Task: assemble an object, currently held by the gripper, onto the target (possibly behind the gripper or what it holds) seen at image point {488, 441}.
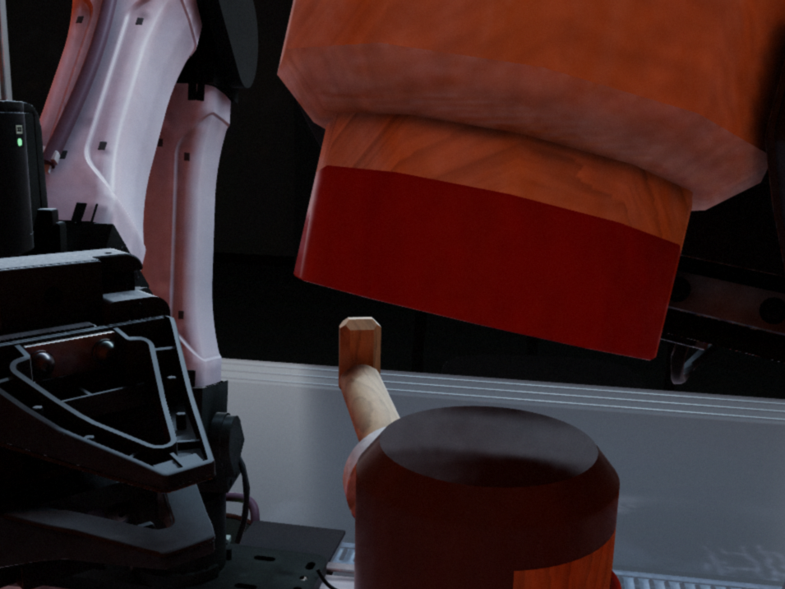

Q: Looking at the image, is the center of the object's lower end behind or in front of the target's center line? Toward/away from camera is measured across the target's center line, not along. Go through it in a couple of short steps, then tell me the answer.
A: Lower end at (473, 317), target at (488, 441)
Gap along the axis ≈ 25.1 mm
Pushed straight on, it lands at (466, 467)
Its miss has a component of 26.7 px toward the viewer
Scale that way ≈ 2.25 px/mm
Offset = 26.7 / 2.25 = 11.9 mm
Final answer: In front

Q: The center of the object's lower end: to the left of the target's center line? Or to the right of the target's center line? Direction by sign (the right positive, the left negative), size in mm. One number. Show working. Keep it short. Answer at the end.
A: Lower end at (473, 317), target at (488, 441)
Gap along the axis ≈ 25.1 mm
Pushed straight on, it lands at (466, 467)
Its miss has a component of 20.6 px to the left
Scale that way ≈ 5.94 px/mm
Offset = 20.6 / 5.94 = 3.5 mm
Final answer: -3.5

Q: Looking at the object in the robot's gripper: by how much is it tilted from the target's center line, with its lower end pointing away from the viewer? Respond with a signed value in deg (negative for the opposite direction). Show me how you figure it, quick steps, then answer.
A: If it were straight, the object would be seen about 77° from end-on
It's seen about 88° from end-on
Its top leans 88 - 77 = 11° away from the viewer, so its lower end points toward the viewer
Final answer: -11

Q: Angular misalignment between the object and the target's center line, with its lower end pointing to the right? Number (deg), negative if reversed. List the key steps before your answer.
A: Lower end at (473, 317)
30 mm back along its center line: (516, 127)
If it were straight, that would be at (482, 120)
The difference has a component of 35.3 px to the right
At about 6.63 px/mm, that's 35.3 / 6.63 = 5.3 mm
Its top leans asin(5.3 / 30) = 10° that way, so its lower end points to the left
Final answer: -10
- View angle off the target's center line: 69°
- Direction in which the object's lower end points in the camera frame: [-0.22, 0.97, 0.04]
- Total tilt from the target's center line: 16°
